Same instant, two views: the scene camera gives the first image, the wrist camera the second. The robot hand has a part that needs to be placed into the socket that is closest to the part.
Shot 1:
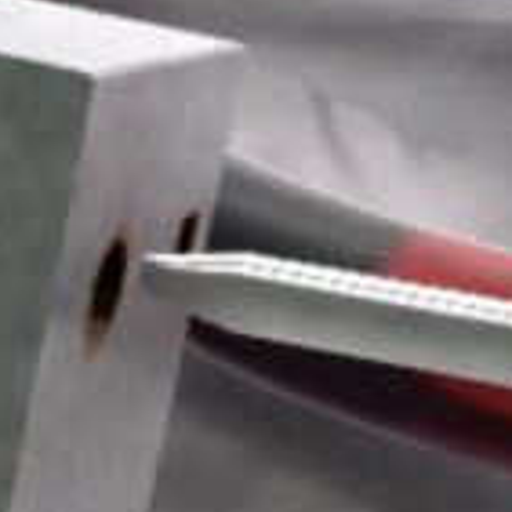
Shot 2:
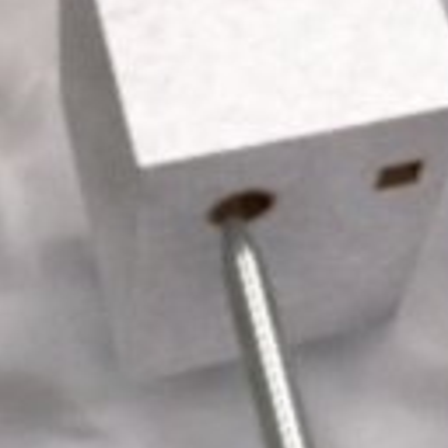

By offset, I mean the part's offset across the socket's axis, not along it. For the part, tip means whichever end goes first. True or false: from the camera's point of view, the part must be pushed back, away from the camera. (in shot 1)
True

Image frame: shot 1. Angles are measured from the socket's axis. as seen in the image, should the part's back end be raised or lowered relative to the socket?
it should be lowered.

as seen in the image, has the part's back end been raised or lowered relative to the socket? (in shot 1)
it's been raised.

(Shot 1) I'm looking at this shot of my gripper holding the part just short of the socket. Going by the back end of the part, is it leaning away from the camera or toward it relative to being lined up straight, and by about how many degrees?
Toward the camera, 3.0°

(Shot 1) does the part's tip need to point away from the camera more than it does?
no
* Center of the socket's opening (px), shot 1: (107, 291)
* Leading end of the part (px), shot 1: (145, 273)
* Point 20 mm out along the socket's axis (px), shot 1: (416, 372)
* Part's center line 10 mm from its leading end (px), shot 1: (302, 303)
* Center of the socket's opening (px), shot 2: (242, 208)
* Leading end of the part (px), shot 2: (231, 223)
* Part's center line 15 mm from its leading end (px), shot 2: (261, 338)
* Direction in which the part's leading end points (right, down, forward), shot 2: [-0.30, -0.73, 0.61]
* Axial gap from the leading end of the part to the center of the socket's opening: 2.7 mm
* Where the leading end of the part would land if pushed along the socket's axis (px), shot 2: (226, 202)
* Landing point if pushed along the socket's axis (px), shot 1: (104, 263)

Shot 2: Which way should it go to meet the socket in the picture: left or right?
Right

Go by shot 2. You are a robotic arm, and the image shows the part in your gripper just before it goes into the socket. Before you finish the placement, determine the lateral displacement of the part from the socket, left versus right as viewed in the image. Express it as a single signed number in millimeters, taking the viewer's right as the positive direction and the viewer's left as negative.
-1.6 mm
